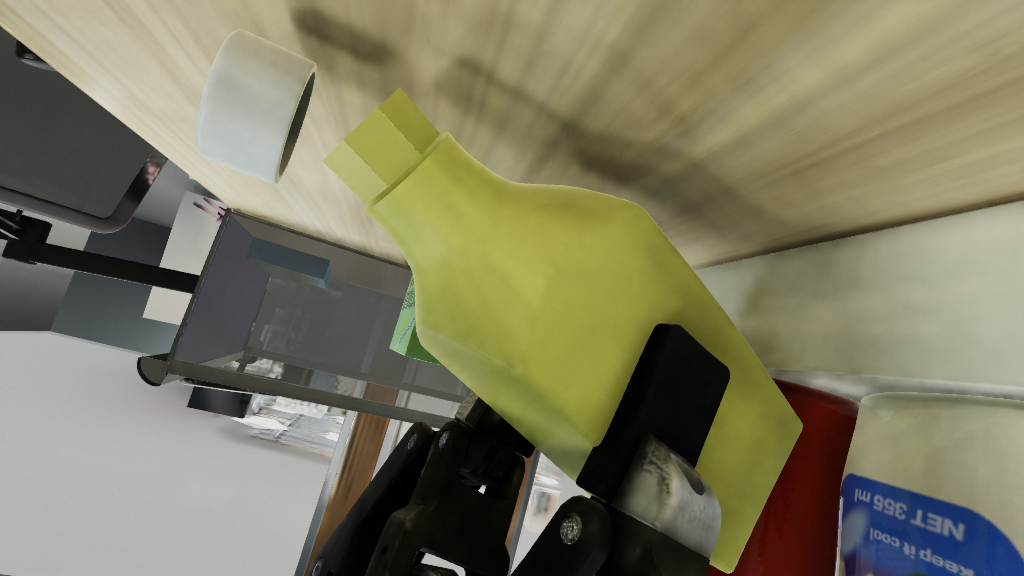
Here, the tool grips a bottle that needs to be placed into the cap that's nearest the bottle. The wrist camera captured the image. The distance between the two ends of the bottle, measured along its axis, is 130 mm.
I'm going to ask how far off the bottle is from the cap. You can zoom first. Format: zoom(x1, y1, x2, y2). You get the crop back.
zoom(200, 0, 760, 560)
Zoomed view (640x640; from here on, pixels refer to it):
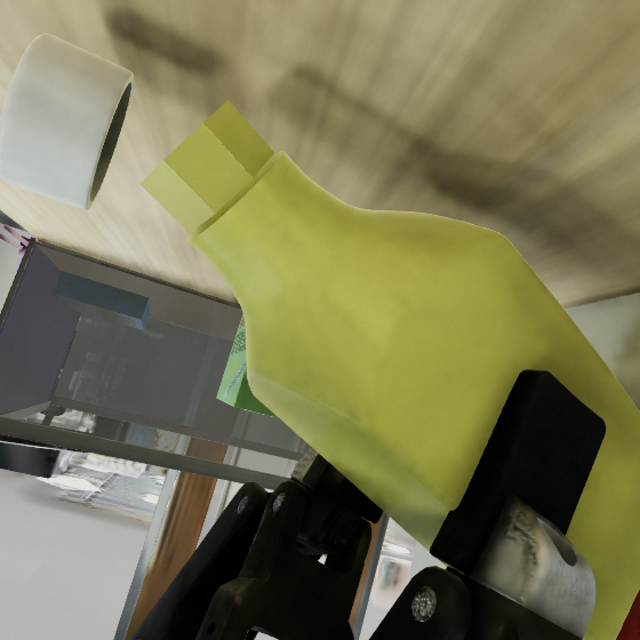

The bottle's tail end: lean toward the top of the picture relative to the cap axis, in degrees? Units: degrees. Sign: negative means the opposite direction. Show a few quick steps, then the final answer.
Leading end at (183, 141)
50 mm back along its center line: (367, 334)
If it were straight, that would be at (425, 244)
The difference has a component of 103.7 px toward the bottom of the picture
At about 4.87 px/mm, that's 103.7 / 4.87 = 21.3 mm
Its tail end leans asin(21.3 / 50) = 25° that way, so its leading end points toward the top of the picture
So: -25

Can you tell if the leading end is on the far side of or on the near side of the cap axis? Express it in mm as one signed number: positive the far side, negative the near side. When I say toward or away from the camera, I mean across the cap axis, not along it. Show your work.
Leading end at (183, 141), cap at (110, 143)
Gap along the axis ≈ 11.9 mm
Pushed straight in, it lands at (112, 110)
Its miss has a component of 7.9 px to the near side
Scale that way ≈ 0.65 px/mm
Offset = 7.9 / 0.65 = 12.2 mm
So: -12.2
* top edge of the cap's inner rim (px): (130, 81)
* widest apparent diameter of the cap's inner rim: 127 px
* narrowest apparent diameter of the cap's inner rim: 14 px
